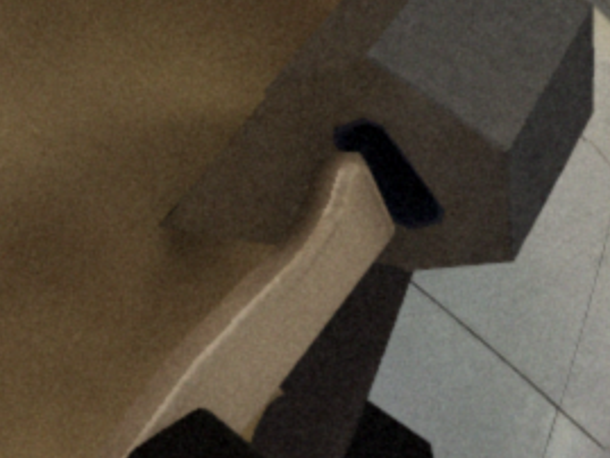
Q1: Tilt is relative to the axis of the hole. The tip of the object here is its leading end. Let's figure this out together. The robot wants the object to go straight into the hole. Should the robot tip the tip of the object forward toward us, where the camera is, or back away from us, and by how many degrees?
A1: Back away from us, 2 degrees.
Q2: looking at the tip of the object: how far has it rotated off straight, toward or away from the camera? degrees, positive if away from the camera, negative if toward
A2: -2°
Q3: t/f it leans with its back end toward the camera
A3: false
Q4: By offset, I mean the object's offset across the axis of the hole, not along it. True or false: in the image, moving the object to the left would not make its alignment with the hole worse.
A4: False
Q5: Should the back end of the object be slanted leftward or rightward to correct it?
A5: It should be slanted rightward.
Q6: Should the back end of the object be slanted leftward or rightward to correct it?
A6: It should be slanted rightward.
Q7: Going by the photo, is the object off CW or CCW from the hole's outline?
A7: It's off 17° CW.
